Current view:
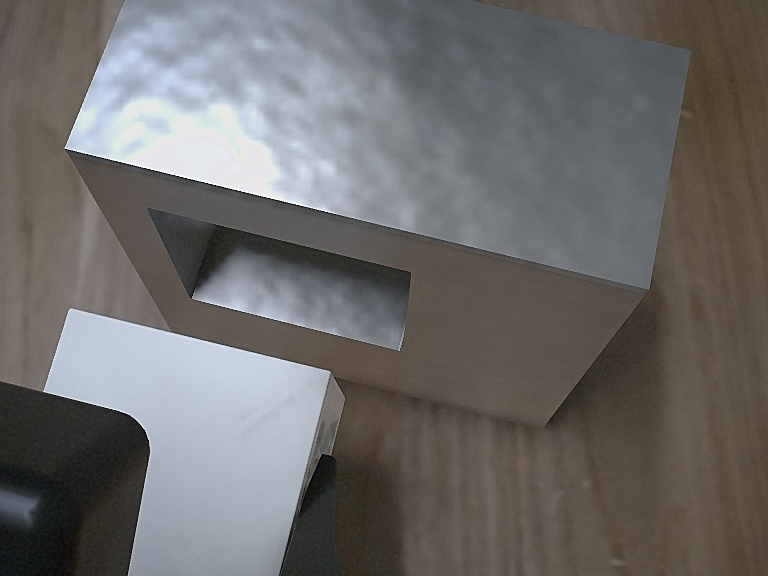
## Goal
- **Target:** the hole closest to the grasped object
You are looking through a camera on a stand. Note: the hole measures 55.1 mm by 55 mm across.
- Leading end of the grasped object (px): x=222, y=357
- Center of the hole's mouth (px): x=287, y=286
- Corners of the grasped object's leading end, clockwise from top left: x=68, y=307, x=331, y=371, x=345, y=397, x=136, y=346
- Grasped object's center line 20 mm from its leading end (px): x=197, y=446
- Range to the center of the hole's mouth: 23.1 cm
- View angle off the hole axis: 71.8 degrees
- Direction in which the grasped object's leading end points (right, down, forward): [0.24, -0.95, 0.19]
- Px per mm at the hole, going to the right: 4.5
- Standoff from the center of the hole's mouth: 19.3 mm
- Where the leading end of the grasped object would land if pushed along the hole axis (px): x=248, y=277

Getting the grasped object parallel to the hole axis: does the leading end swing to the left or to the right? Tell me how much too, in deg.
Right, 2.1 degrees

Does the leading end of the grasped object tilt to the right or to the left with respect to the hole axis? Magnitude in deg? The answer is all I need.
Left, 2.1 degrees

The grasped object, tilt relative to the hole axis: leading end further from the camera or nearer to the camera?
Nearer

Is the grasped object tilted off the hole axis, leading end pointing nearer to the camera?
Yes
